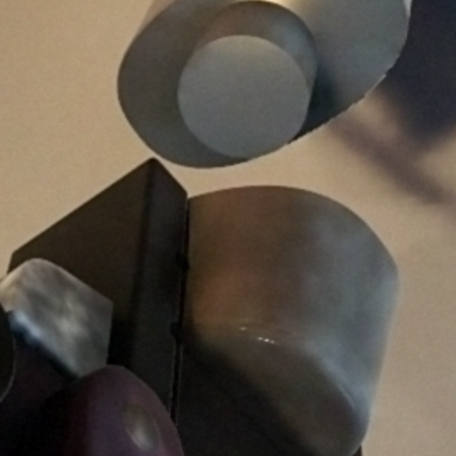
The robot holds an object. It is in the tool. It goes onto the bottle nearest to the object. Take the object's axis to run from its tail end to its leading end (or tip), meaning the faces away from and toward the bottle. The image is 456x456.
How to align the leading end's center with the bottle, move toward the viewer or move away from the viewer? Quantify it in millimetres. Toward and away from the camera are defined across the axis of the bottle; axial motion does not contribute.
7.8 mm toward
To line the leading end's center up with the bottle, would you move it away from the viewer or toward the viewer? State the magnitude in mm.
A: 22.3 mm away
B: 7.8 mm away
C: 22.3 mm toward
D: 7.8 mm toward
D
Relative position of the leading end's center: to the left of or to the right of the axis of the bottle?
right
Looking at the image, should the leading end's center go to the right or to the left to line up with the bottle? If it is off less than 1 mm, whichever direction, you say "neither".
left
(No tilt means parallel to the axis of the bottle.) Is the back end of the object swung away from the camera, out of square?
Yes
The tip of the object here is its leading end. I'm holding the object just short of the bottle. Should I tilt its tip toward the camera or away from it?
Away from the camera.
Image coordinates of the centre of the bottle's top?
(242, 98)
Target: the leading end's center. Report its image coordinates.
(213, 298)
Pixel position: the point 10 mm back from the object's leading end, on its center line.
(191, 360)
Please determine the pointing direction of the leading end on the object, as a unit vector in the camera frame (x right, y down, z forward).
[0.29, -0.71, 0.64]
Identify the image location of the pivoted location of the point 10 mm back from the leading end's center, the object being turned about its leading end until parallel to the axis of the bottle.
(199, 347)
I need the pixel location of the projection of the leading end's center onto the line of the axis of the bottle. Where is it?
(198, 233)
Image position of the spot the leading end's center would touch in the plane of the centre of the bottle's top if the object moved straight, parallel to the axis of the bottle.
(253, 155)
